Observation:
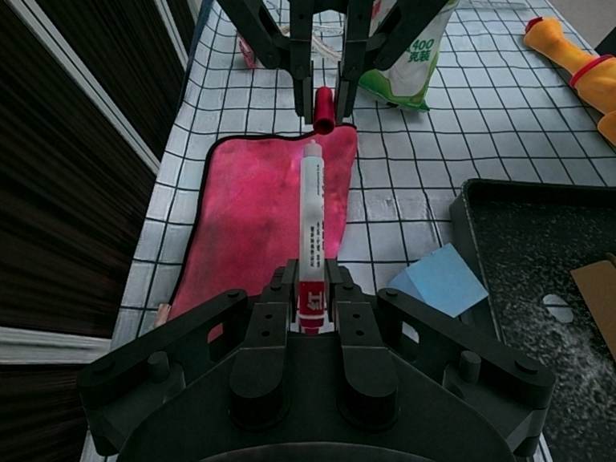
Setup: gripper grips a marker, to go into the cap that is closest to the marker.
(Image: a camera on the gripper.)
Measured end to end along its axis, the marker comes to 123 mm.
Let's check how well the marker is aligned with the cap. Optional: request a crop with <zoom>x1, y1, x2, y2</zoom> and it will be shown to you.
<zoom>250, 60, 390, 200</zoom>
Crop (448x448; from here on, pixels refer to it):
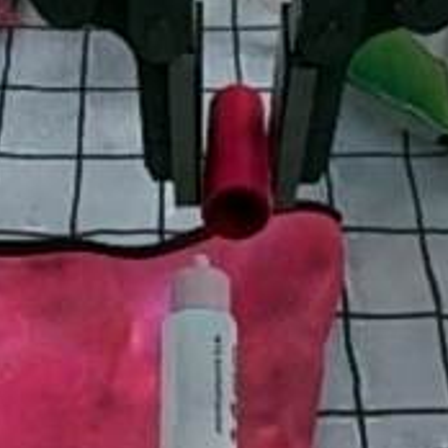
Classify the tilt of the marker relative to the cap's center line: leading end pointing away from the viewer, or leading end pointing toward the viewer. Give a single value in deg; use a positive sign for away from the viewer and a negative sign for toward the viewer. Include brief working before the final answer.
Leading end at x=199, y=255
30 mm back along its center line: x=198, y=392
If it were straight, that would be at x=196, y=371
The difference has a component of 25.3 px away from the viewer
At about 3.14 px/mm, that's 25.3 / 3.14 = 8.1 mm
Its tail end leans asin(8.1 / 30) = 16° that way, so its leading end points toward the viewer
=> -16
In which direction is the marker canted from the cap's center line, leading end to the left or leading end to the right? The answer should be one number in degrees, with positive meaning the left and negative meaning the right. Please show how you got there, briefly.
Leading end at x=199, y=255
30 mm back along its center line: x=198, y=392
If it were straight, that would be at x=196, y=371
The difference has a component of 1.6 px to the right
At about 5.08 px/mm, that's 1.6 / 5.08 = 0.3 mm
Its tail end leans asin(0.3 / 30) = 1° that way, so its leading end points to the left
=> 1
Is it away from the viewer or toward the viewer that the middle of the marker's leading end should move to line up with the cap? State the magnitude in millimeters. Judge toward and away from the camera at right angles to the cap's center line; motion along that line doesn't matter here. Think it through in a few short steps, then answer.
Leading end at x=199, y=255, cap at x=236, y=214
Gap along the axis ≈ 21.3 mm
Pushed straight in, it lands at x=201, y=183
Its miss has a component of 31.6 px toward the viewer
Scale that way ≈ 3.66 px/mm
Offset = 31.6 / 3.66 = 8.6 mm
=> Away, 8.6 mm
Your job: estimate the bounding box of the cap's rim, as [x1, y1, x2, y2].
[206, 189, 266, 238]
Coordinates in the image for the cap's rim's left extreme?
x=205, y=214
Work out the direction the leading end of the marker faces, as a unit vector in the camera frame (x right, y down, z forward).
[0.01, -0.98, 0.17]
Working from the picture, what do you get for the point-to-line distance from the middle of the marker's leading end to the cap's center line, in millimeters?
11.7 mm
